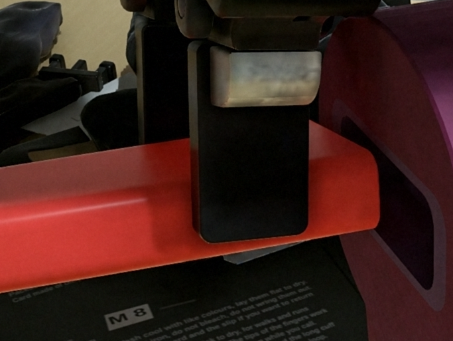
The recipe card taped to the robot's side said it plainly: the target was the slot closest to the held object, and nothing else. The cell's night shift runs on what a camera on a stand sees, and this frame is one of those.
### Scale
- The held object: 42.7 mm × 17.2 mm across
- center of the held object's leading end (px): [341, 170]
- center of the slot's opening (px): [383, 198]
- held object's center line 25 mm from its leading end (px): [233, 187]
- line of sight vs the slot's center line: 70°
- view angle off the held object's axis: 69°
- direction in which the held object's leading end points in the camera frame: [0.89, -0.16, 0.43]
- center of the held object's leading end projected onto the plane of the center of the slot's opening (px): [354, 167]
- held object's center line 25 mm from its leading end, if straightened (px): [233, 194]

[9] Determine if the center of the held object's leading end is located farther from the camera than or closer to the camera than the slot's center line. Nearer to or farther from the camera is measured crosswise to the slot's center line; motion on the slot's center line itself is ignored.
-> farther

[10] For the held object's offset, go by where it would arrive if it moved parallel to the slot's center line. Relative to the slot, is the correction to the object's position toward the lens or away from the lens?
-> Toward the lens

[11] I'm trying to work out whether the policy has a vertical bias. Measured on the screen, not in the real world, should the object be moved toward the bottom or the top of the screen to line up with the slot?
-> Bottom

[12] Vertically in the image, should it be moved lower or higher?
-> Lower

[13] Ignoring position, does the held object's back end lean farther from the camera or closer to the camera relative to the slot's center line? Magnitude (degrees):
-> 3° closer

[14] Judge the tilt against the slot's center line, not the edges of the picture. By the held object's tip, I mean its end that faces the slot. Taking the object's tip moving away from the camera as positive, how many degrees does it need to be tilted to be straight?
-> -3°

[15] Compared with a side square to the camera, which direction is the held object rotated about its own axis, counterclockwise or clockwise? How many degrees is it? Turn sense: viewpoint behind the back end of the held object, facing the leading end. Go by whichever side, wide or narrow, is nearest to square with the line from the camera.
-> 16° clockwise

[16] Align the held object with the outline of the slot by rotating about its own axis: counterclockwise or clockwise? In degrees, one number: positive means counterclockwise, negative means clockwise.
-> -13

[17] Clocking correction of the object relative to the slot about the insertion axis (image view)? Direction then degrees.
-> CW 13 deg
